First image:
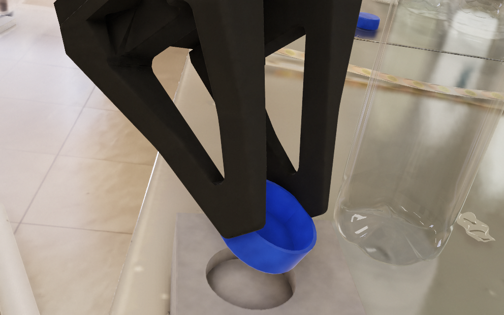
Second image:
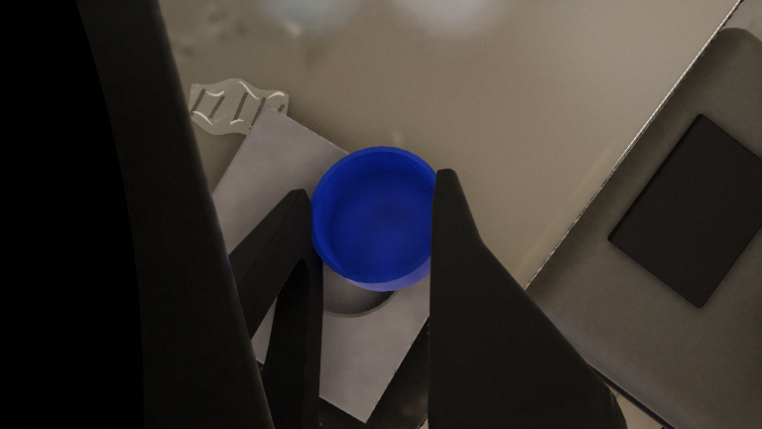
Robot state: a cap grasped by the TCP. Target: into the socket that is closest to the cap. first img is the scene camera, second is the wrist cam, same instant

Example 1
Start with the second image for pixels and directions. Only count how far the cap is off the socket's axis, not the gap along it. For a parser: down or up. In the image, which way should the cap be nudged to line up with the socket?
down
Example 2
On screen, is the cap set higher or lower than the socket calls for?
higher
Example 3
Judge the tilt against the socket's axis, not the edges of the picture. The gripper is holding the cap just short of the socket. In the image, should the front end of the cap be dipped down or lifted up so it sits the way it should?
up
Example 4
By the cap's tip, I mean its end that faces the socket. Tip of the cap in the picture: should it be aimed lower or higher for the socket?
higher
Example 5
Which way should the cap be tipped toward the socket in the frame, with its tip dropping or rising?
rising
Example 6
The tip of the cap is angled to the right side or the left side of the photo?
It is angled to the right side.
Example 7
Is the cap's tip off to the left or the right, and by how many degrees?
The right, 15°
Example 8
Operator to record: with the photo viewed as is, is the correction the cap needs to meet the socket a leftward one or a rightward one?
Leftward
